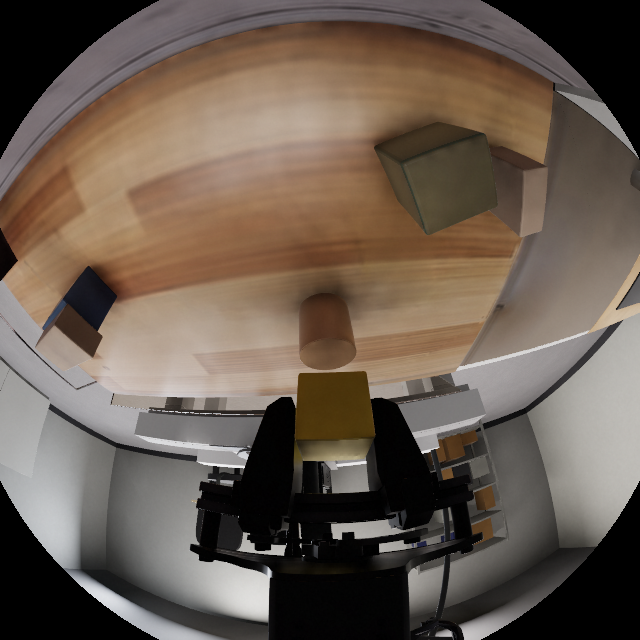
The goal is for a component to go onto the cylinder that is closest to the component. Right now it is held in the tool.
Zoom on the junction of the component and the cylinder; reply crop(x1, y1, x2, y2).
crop(220, 320, 400, 500)
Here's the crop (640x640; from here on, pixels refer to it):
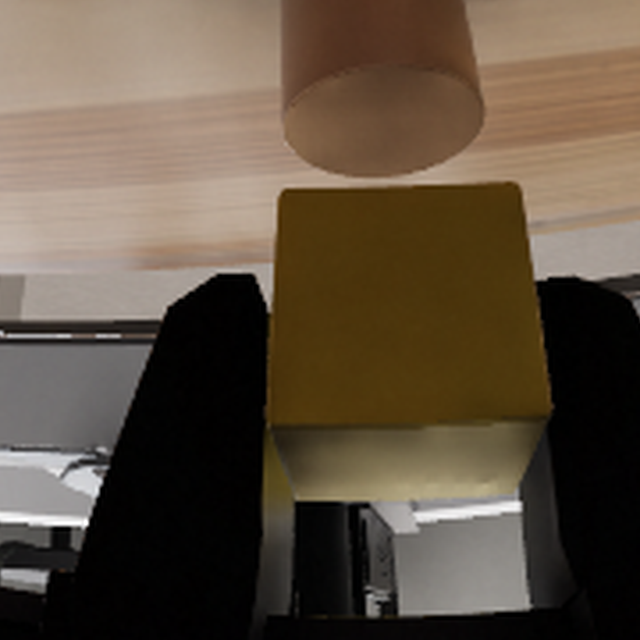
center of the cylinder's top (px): [385, 128]

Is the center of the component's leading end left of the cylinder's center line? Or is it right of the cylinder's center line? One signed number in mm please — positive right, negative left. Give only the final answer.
+0.2
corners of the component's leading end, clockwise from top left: [277, 183], [522, 176], [497, 299], [298, 305]

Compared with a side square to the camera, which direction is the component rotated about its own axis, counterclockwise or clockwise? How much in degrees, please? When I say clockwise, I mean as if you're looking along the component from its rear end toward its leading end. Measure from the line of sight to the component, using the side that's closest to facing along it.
clockwise, 1.6°
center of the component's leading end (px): [399, 249]

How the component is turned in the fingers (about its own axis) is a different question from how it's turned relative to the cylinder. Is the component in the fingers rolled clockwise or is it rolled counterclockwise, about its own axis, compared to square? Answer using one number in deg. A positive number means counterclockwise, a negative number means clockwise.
-0.9
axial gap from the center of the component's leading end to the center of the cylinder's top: 18.3 mm
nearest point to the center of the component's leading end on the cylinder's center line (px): [397, 249]

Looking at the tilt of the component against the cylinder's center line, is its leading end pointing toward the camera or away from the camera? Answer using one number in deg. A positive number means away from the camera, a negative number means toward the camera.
+6.1

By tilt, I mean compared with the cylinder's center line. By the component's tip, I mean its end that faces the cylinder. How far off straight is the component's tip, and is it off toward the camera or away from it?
6.1°, away from the camera

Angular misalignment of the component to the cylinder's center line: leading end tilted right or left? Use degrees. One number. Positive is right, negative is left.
+3.1

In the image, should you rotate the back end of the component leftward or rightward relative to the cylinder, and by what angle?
Rightward, 3.1°
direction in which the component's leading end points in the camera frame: [-0.01, -0.67, 0.74]
